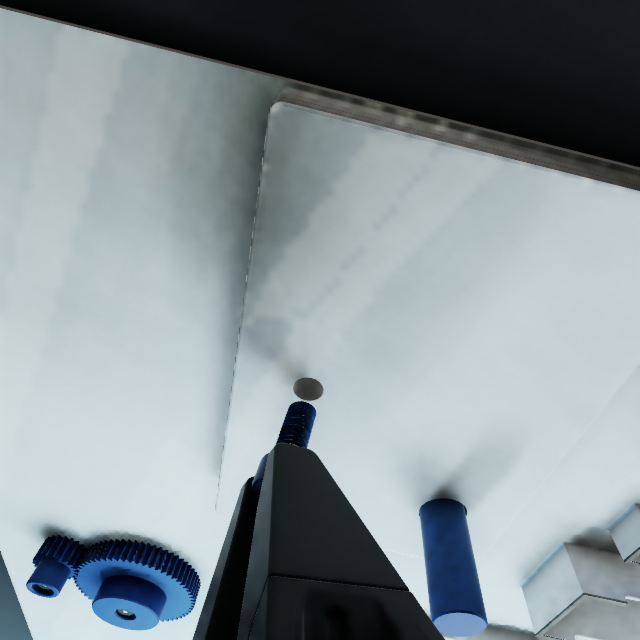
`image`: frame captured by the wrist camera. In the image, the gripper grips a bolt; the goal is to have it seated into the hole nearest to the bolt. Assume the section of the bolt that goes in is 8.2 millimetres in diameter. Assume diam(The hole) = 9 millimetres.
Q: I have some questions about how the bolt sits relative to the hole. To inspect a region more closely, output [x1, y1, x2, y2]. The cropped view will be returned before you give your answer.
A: [250, 360, 370, 480]
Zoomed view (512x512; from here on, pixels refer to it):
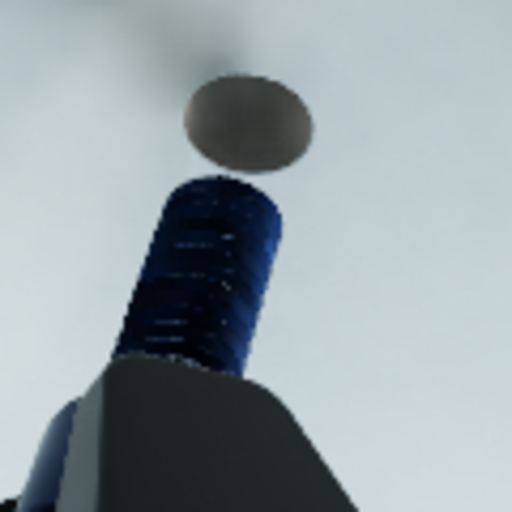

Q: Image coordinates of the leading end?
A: (223, 217)

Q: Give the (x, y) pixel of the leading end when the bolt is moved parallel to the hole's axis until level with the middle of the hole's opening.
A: (236, 148)

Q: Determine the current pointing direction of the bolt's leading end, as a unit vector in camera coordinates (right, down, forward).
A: [0.19, -0.52, 0.83]

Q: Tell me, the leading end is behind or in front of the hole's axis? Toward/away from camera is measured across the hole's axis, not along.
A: behind

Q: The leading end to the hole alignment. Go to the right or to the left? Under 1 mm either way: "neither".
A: neither

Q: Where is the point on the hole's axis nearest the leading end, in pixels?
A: (236, 194)

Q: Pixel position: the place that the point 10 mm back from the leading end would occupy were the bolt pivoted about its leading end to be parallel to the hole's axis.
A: (204, 330)

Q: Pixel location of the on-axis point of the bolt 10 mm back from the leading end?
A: (189, 327)

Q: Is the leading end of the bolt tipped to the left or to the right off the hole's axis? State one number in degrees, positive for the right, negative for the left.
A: 6

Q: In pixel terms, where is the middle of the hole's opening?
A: (248, 125)

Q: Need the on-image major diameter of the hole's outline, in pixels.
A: 129

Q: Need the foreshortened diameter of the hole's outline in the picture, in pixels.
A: 95

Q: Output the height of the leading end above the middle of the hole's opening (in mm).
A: 6.8
